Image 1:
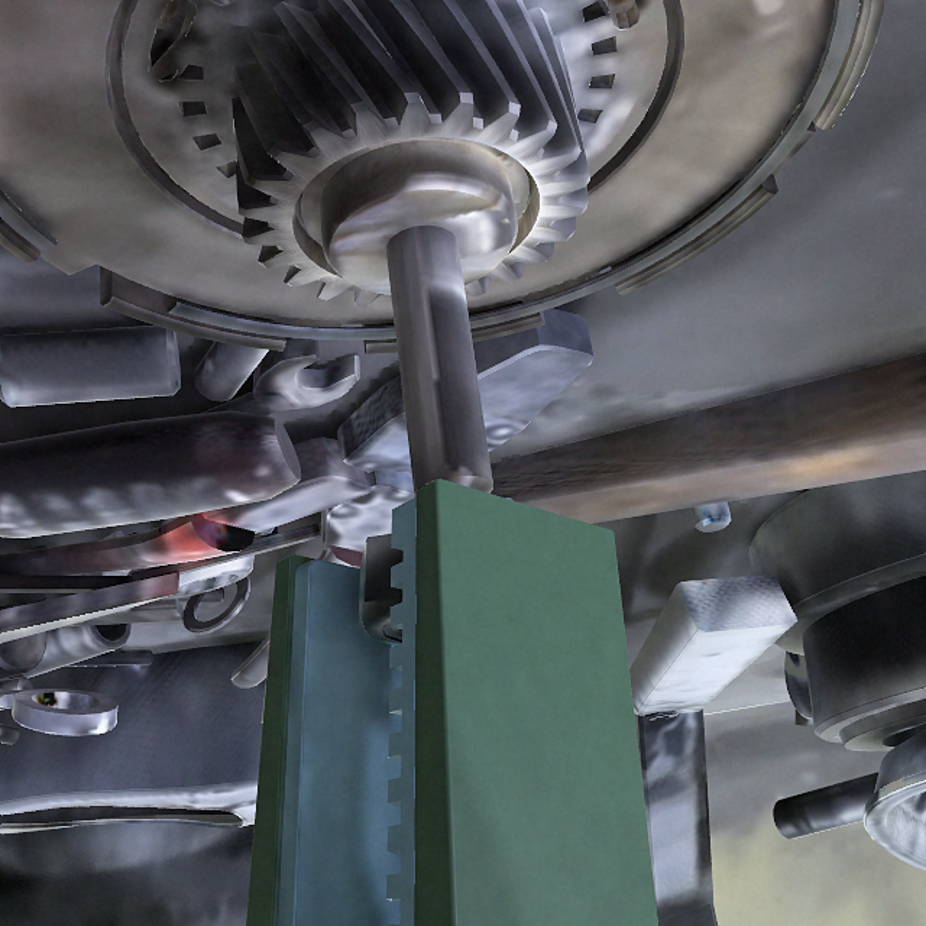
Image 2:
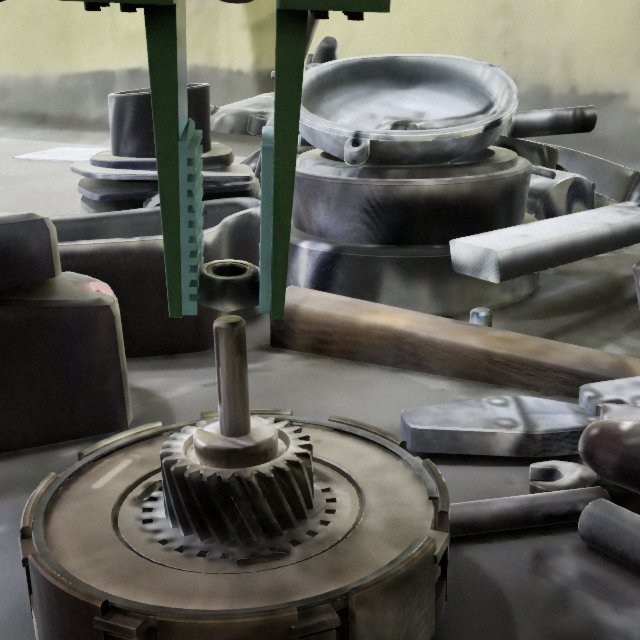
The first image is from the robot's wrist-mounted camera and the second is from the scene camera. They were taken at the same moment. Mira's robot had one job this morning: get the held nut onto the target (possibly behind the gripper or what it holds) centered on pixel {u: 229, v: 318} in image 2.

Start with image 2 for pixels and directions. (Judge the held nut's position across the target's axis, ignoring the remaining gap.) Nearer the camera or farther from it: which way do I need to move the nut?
Farther from it.
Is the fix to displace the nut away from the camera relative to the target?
Yes
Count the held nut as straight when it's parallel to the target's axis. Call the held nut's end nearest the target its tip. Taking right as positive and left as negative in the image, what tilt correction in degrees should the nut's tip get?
3°
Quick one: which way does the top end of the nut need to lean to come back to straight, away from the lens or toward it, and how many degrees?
Away from the lens, 7°
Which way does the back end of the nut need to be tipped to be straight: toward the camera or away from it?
The back end needs to be tipped away from the camera.
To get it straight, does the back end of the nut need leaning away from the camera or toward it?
Away from the camera
